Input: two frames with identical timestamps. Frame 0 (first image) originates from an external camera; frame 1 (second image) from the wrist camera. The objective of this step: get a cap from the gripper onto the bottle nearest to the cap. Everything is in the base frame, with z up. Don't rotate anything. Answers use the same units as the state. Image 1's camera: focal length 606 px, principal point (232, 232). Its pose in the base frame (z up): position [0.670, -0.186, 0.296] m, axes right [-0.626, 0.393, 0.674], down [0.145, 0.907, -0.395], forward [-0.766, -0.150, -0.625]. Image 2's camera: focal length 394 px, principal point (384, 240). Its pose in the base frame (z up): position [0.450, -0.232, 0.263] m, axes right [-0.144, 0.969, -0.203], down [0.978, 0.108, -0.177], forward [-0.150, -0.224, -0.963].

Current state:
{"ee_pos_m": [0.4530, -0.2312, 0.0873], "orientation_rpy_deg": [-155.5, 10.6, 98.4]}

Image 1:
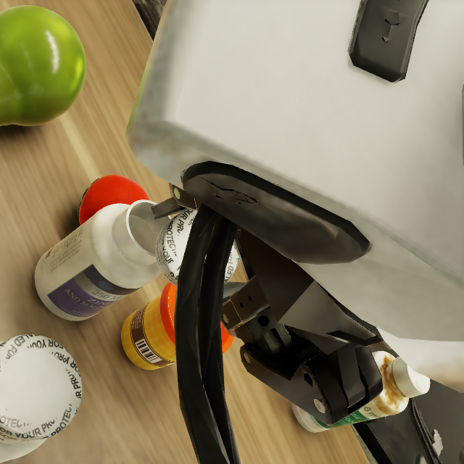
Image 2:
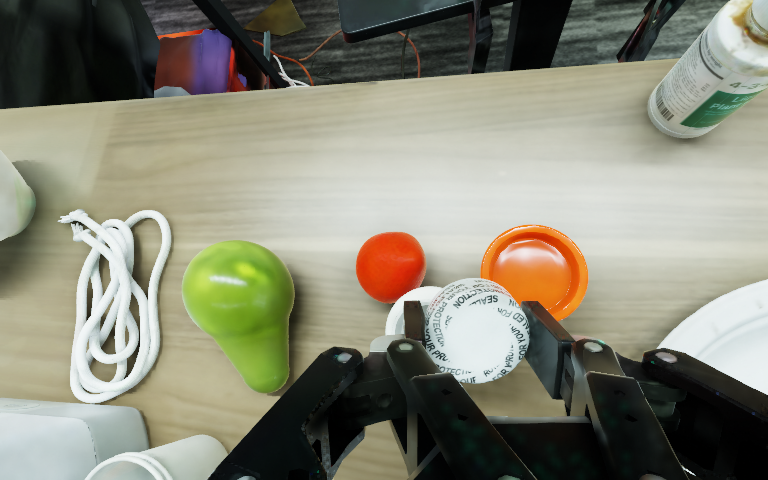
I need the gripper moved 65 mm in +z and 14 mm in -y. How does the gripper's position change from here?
[0.0000, -0.0140, 0.0650]
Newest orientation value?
[-155.5, 10.6, 98.4]
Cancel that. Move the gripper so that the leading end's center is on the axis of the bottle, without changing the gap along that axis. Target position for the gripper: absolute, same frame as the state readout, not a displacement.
[0.4628, -0.2499, 0.0873]
